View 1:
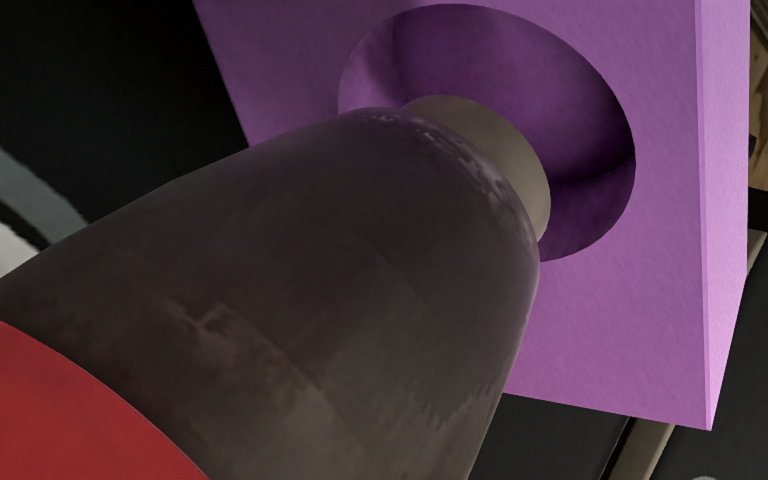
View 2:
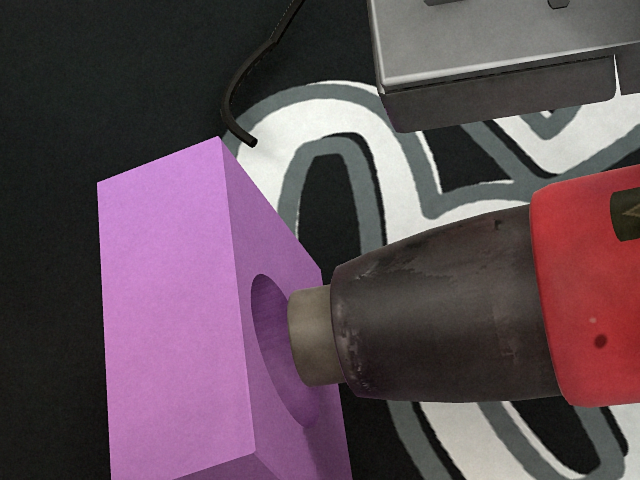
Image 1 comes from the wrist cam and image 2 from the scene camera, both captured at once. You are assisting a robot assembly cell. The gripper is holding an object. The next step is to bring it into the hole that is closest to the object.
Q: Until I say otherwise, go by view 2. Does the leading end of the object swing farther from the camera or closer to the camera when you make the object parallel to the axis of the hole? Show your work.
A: If it were straight, the object would be seen about 74° from end-on
It's seen about 76° from end-on
Its tail end leans 76 - 74 = 2° farther from the camera, so its leading end points closer to the camera
Answer: Farther
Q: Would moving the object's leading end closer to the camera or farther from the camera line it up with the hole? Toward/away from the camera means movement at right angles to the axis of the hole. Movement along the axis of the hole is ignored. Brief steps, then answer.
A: View 2: leading end at (300, 339), hole at (286, 350)
View 1: leading end at (465, 179), hole at (478, 146)
Let g be the gap along the axis, d the offset away from view 2's camera, and s the offset downward in view 2
s ≈ -2.0 mm
In view 2 it looks 5.7 mm out along the axis: 0.96 g + 0.29 d = 5.7
In view 1 it looks 5.8 mm out along the axis: 0.67 g + 0.7 d - 0.26 s = 5.8
Solving: g = 5.1 mm, d = 2.6 mm
Answer: Closer
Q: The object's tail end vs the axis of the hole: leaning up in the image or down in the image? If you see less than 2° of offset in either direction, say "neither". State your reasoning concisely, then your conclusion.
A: Leading end at (300, 339)
50 mm back along its center line: (451, 314)
If it were straight, that would be at (443, 289)
The difference has a component of 26.4 px down in the image
At about 3.15 px/mm, that's 26.4 / 3.15 = 8.4 mm
Its tail end leans asin(8.4 / 50) = 10° that way, so its leading end points up in the image
Answer: Down
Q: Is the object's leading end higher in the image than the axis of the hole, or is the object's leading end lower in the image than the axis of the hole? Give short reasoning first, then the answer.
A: Leading end at (300, 339), hole at (286, 350)
Gap along the axis ≈ 5.1 mm
Pushed straight in, it lands at (286, 344)
Its miss has a component of 6.1 px up in the image
Scale that way ≈ 3.09 px/mm
Offset = 6.1 / 3.09 = 2.0 mm
Answer: Higher
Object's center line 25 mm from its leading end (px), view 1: (384, 261)
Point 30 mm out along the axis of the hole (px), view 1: (408, 263)
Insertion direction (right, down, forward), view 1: [0.41, -0.64, 0.65]
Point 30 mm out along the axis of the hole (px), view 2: (371, 321)
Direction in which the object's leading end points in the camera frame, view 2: [-0.96, 0.17, 0.21]
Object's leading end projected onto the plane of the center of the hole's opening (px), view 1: (475, 161)
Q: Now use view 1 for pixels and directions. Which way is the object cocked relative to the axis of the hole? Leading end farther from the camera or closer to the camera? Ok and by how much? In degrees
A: 1° farther
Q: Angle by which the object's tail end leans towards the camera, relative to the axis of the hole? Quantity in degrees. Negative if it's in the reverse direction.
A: 1
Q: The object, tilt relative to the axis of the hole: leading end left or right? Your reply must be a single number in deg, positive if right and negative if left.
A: 10
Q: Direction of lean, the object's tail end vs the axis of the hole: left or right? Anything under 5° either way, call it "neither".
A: Left
